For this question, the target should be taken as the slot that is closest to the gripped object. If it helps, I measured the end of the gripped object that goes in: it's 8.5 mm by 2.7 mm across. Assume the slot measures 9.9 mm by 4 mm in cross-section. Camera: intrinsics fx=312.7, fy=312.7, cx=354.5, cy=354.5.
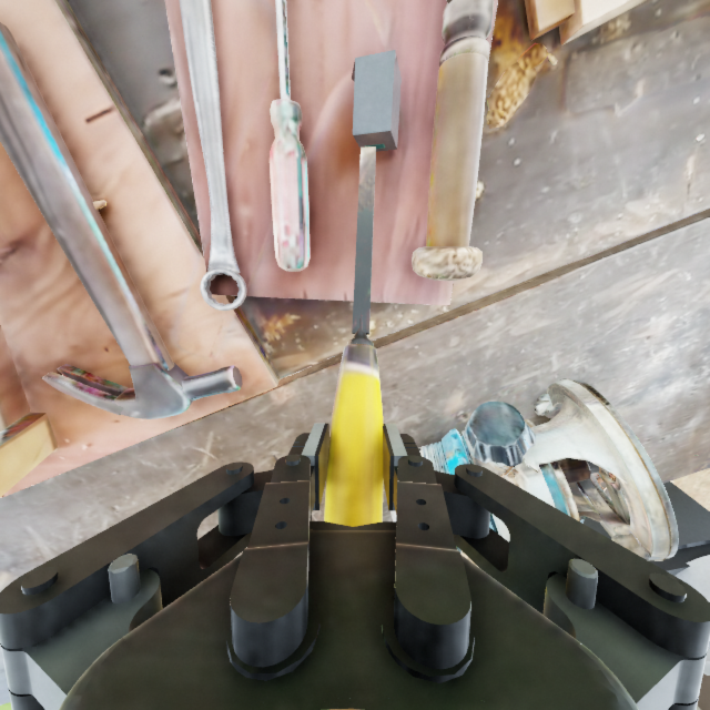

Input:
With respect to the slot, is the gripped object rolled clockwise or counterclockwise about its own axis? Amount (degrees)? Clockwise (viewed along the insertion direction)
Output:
Hard to tell from this view: somewhere between 39 degrees clockwise and 4 degrees clockwise. A closer look or another angle would help.

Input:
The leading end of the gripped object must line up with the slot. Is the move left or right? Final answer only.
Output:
Right

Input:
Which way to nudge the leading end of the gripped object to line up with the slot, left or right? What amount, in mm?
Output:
Right, 4 mm

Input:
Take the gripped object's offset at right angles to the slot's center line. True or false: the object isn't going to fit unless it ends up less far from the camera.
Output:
False

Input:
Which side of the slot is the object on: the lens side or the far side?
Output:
the lens side

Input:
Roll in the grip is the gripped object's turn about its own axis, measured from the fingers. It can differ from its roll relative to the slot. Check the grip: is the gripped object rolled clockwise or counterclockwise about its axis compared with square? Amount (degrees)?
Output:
Unclear from this view: somewhere between 13 degrees clockwise and 21 degrees counterclockwise. A closer look or another angle would help.

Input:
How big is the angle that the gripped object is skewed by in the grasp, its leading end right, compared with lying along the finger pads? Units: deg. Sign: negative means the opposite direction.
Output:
2

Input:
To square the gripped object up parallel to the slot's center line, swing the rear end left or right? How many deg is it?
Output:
0 degrees

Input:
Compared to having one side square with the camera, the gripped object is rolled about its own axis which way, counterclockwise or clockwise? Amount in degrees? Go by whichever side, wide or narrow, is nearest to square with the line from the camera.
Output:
Can't tell exactly from this view: somewhere between 11 degrees clockwise and 23 degrees counterclockwise. A closer look or another angle would help.

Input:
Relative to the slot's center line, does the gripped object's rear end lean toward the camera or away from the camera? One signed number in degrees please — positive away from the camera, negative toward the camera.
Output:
-19

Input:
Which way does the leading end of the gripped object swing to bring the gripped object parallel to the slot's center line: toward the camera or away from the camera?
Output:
Toward
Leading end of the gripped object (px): (368, 147)
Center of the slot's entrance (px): (375, 146)
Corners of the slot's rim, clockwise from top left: (366, 146), (382, 144), (384, 147), (367, 149)
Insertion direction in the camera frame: [0.04, -0.99, -0.14]
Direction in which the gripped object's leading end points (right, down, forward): [0.04, -0.98, 0.18]
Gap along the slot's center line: 4 mm
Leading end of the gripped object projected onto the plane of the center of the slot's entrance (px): (368, 139)
